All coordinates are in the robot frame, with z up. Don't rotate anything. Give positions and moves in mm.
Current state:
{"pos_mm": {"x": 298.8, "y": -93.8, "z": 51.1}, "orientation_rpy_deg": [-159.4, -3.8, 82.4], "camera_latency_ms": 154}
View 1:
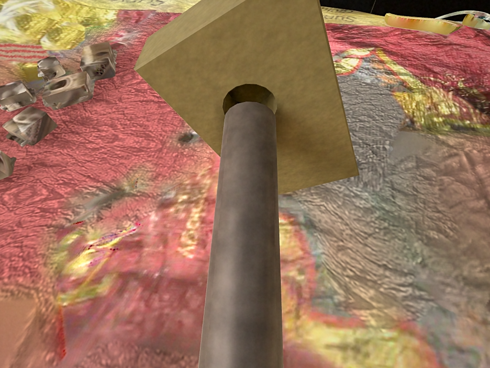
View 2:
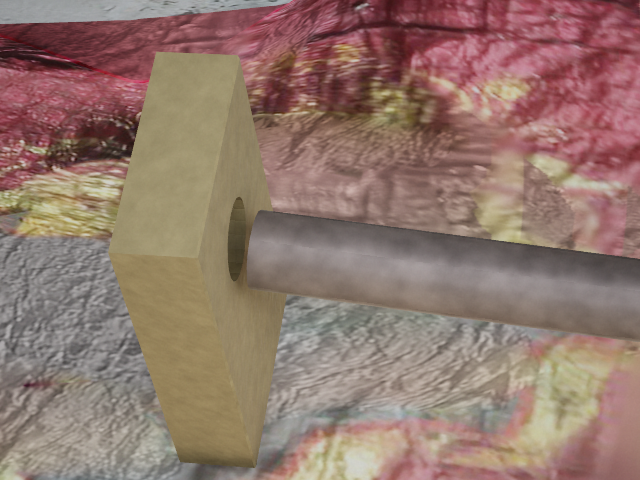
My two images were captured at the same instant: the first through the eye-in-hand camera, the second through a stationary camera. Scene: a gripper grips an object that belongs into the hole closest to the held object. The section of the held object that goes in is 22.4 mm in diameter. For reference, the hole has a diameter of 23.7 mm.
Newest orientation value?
[-159.4, -3.8, 82.4]

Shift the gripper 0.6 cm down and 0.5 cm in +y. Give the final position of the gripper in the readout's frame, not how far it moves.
{"x": 298.8, "y": -88.8, "z": 45.1}
